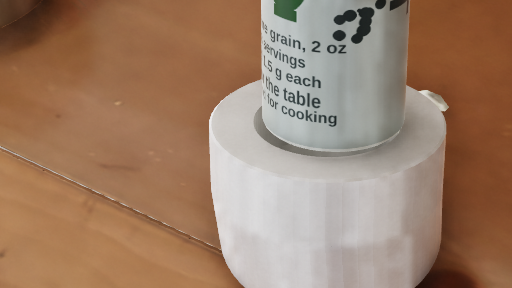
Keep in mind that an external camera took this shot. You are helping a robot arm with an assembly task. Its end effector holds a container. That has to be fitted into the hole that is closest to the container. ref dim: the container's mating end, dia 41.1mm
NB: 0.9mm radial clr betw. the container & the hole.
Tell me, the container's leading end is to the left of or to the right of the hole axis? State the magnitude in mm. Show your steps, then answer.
Leading end at [333, 119], hole at [327, 120]
Gap along the axis ≈ 0.9 mm
Pushed straight in, it lands at [333, 122]
Its miss has a component of 6.1 px to the right
Scale that way ≈ 3.46 px/mm
Offset = 6.1 / 3.46 = 1.8 mm
Answer: 1.8 mm right
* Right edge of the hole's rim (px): [401, 121]
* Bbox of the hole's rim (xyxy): [253, 87, 401, 156]
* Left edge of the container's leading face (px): [262, 118]
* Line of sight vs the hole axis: 62°
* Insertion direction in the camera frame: [0.01, 0.88, 0.48]
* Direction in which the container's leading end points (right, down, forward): [0.01, 0.88, 0.48]
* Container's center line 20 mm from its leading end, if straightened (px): [334, 56]
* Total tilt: 0°
